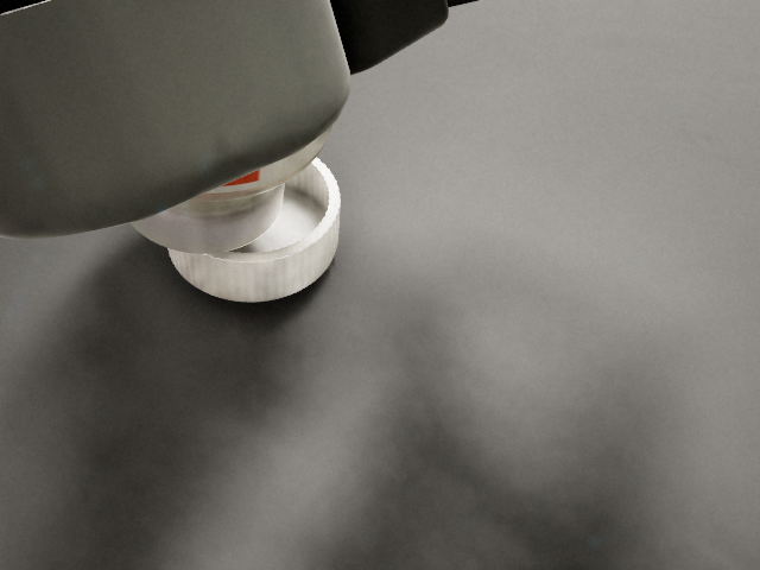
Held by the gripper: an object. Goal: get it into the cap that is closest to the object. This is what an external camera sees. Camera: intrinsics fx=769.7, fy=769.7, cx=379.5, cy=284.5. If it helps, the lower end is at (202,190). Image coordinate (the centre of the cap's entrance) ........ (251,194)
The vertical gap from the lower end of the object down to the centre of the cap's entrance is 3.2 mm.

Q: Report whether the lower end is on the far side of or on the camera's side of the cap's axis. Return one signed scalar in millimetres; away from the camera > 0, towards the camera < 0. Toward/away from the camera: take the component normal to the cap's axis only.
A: -1

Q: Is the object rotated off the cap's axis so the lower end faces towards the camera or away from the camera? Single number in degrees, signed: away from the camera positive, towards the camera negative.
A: 5

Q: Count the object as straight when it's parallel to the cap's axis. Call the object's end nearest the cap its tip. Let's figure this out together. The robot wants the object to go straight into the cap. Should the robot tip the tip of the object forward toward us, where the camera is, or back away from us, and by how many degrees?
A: Forward toward us, 5 degrees.

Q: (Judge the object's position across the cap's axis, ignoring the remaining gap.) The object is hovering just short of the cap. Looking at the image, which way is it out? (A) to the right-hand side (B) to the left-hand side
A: B

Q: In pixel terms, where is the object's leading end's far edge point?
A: (198,133)

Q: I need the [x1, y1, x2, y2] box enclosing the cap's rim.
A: [171, 143, 329, 253]

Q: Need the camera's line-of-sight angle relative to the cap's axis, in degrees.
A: 46

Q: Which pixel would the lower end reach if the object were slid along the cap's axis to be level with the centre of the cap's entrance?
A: (203,200)

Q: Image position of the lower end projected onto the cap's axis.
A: (250,184)
